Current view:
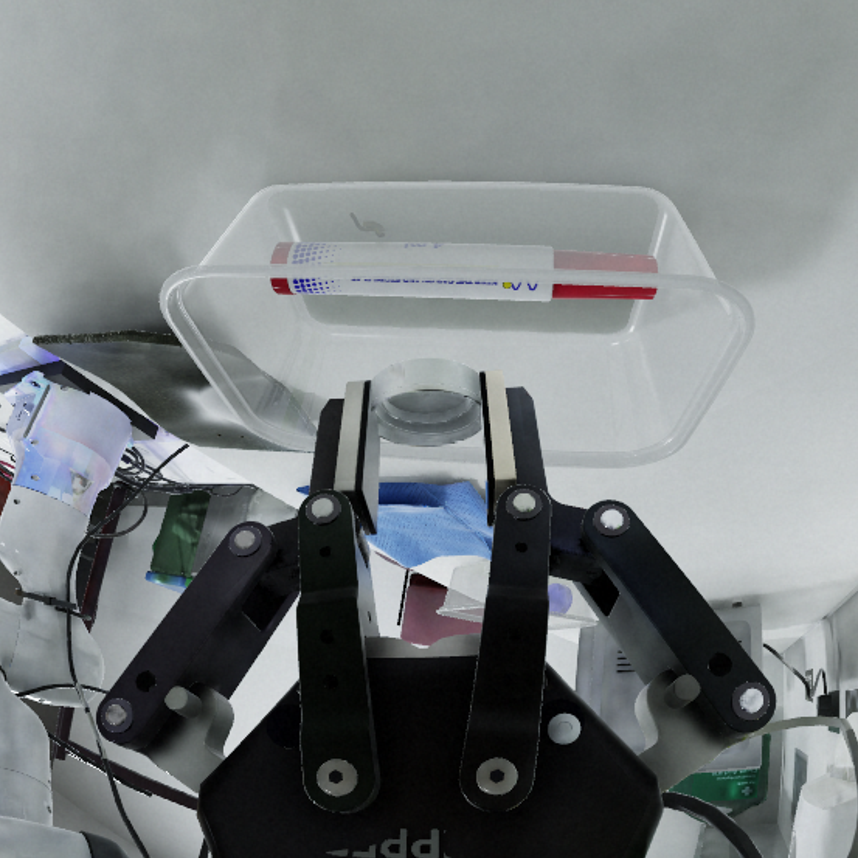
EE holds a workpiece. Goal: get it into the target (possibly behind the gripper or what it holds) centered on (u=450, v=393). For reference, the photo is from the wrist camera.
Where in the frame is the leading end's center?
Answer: (426, 389)

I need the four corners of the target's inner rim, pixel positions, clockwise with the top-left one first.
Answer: (143, 278), (767, 293), (663, 467), (261, 444)

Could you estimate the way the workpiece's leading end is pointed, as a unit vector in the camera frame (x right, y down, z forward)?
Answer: [0.01, -0.79, 0.61]

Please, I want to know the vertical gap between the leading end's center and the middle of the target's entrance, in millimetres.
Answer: 12.0 mm

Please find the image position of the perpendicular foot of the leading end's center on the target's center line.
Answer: (447, 427)

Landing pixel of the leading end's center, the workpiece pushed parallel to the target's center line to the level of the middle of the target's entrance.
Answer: (431, 352)

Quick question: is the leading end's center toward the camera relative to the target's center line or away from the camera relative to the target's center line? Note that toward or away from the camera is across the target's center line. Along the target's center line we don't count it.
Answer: Toward

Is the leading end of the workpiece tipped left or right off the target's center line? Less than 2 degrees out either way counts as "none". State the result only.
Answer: Left

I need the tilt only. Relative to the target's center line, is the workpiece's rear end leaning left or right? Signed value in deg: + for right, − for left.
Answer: 7.4

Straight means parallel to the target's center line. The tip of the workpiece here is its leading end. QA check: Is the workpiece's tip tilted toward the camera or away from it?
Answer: The tip is tilted 2.1° away from the camera.

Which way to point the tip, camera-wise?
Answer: Toward the camera.
